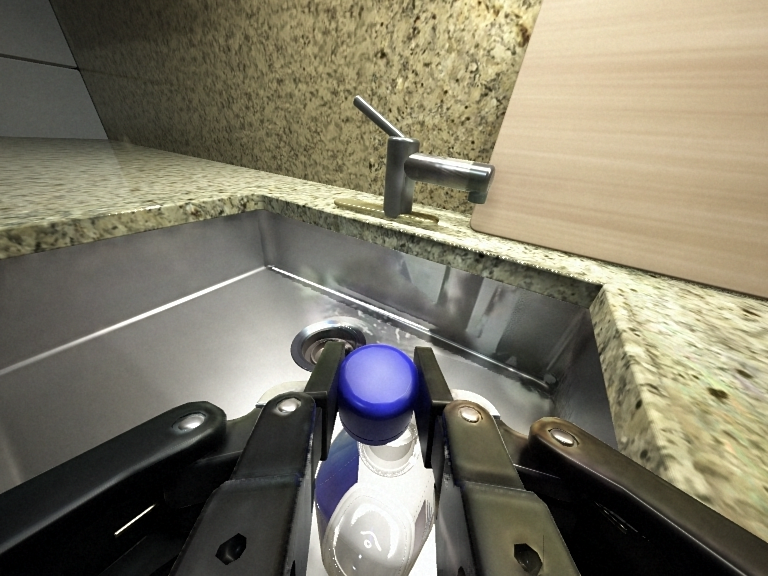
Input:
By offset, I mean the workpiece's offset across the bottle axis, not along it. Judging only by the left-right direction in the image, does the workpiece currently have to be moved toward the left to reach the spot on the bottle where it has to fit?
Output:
No

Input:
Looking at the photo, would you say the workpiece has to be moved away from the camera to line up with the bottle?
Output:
Yes

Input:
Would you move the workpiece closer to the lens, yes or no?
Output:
No

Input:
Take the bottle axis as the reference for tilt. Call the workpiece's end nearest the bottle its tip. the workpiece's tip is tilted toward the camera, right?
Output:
no

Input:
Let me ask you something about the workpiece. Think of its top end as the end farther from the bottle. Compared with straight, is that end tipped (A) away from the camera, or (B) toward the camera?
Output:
B
